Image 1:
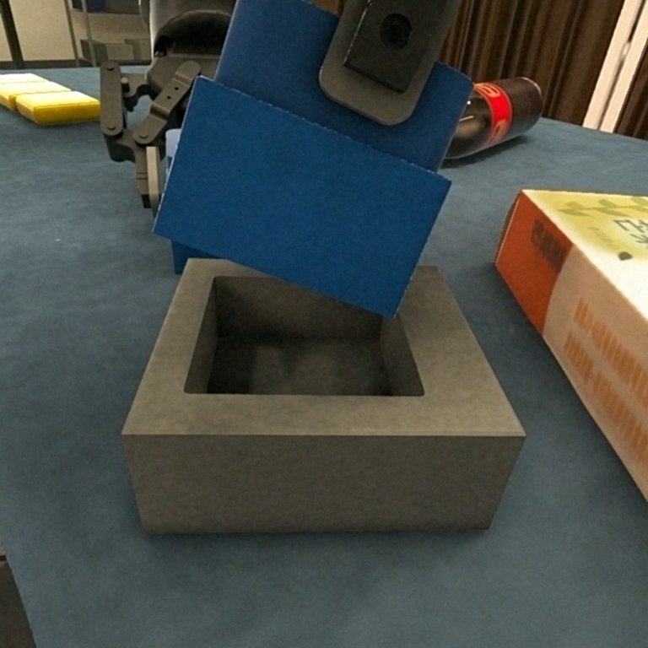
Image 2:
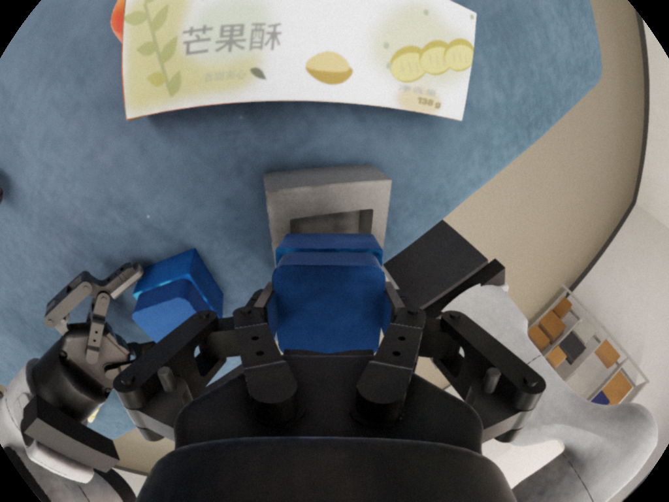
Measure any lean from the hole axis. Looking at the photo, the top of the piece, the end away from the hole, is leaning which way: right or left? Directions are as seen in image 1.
right
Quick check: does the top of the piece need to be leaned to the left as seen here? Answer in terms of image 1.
Yes.
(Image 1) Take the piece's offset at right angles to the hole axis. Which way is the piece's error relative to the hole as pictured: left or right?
Left
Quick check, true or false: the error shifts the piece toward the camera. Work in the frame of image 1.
False
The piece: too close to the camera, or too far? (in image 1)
Too far
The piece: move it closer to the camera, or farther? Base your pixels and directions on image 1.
Closer
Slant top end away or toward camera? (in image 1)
toward
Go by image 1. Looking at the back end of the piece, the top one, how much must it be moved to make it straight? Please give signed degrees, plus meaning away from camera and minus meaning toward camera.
-16°
